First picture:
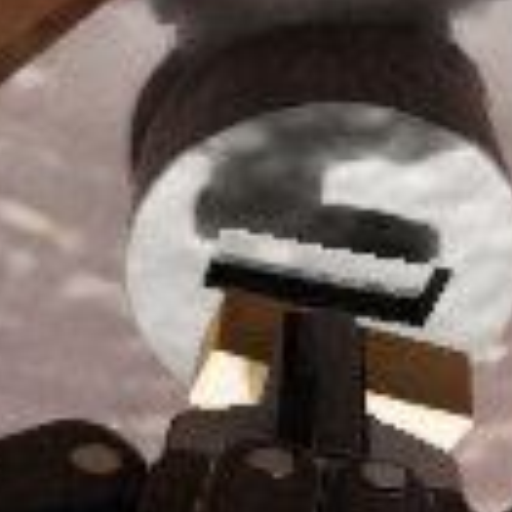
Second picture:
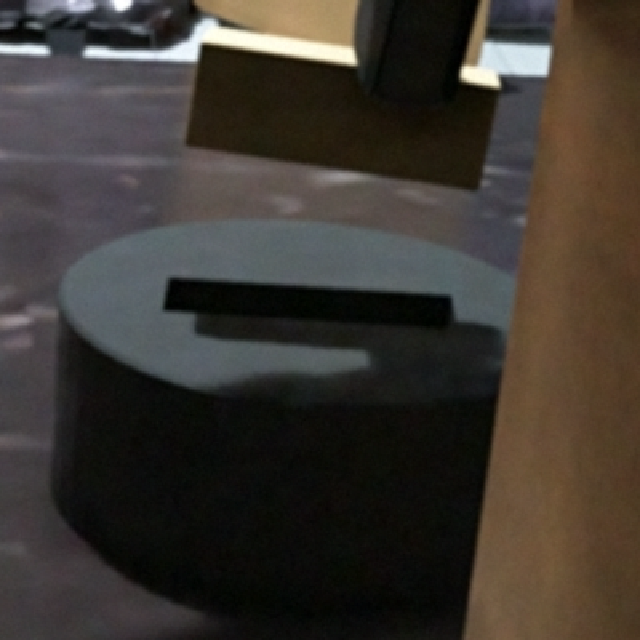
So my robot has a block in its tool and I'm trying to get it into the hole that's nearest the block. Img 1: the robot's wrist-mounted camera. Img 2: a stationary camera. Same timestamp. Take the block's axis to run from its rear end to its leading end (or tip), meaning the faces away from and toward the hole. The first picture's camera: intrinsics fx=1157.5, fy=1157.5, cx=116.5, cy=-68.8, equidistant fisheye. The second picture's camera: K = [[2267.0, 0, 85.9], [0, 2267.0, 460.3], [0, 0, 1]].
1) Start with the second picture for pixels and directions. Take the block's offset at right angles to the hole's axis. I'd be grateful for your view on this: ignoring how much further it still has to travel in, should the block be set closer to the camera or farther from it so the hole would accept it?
farther

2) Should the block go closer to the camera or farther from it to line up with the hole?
Farther

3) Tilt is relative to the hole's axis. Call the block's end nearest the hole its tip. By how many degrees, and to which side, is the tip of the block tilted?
4° to the left

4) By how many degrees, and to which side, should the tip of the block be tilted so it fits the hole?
4° to the right

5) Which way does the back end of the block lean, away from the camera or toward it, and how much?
Away from the camera, 6 degrees.

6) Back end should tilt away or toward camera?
toward

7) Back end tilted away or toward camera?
away

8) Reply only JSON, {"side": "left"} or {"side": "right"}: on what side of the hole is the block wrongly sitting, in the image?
{"side": "right"}
